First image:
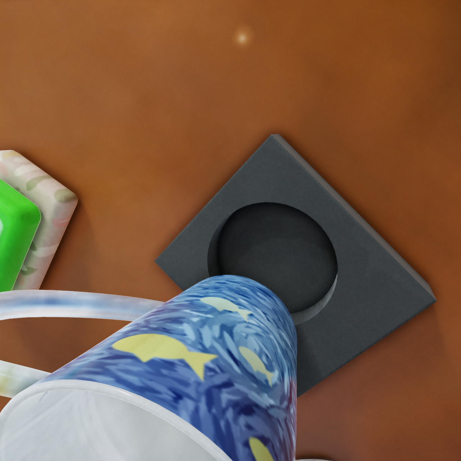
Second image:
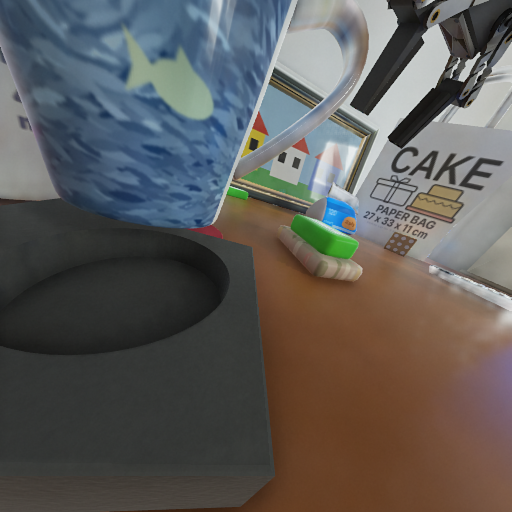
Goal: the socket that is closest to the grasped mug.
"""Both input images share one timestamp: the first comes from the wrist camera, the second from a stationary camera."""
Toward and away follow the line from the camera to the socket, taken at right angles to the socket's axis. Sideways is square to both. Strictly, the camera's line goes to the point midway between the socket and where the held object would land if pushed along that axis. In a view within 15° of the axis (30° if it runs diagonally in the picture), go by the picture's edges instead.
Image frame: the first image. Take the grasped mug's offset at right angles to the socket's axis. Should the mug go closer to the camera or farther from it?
Closer
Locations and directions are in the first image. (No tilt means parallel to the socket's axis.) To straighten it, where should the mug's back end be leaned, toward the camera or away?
It should be leaned toward the camera.
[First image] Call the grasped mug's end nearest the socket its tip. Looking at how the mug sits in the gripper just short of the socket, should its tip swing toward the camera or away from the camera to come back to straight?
Its tip should swing 4° away from the camera.
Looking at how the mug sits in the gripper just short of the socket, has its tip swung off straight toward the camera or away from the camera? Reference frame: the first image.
Its tip has swung 4° toward the camera.
